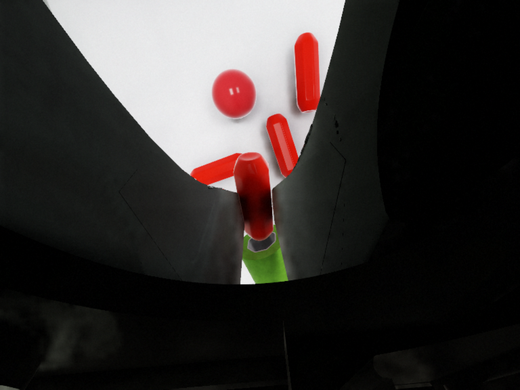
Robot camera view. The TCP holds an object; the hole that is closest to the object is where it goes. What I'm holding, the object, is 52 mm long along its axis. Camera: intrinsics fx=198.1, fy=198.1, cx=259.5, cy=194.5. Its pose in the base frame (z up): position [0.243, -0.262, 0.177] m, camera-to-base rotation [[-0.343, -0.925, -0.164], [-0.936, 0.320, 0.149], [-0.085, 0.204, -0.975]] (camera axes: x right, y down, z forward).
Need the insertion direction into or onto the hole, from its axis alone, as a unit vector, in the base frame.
[-0.97, 0.00, -0.26]
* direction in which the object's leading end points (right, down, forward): [0.10, 0.82, 0.57]
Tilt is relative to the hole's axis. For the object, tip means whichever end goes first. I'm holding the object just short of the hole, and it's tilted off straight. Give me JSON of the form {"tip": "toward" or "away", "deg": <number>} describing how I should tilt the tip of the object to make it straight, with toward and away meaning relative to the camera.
{"tip": "toward", "deg": 13}
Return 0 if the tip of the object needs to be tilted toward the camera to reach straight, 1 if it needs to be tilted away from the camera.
0
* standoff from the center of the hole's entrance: 7.6 mm
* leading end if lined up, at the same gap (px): [257, 231]
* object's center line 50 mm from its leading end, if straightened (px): [225, 160]
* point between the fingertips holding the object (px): [255, 189]
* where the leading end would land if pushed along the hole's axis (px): [264, 243]
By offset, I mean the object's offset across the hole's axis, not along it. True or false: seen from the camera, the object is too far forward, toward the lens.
True
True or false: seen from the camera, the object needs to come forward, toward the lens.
False
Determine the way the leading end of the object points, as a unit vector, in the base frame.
[-0.88, 0.26, -0.40]
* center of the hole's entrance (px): [261, 240]
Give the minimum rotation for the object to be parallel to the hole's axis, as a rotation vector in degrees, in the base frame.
[-4, 9, 14]
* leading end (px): [260, 234]
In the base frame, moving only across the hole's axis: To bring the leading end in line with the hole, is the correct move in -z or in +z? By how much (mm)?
-z, 3.4 mm
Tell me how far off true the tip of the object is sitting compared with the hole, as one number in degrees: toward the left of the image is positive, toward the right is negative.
12°
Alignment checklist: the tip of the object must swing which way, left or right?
right
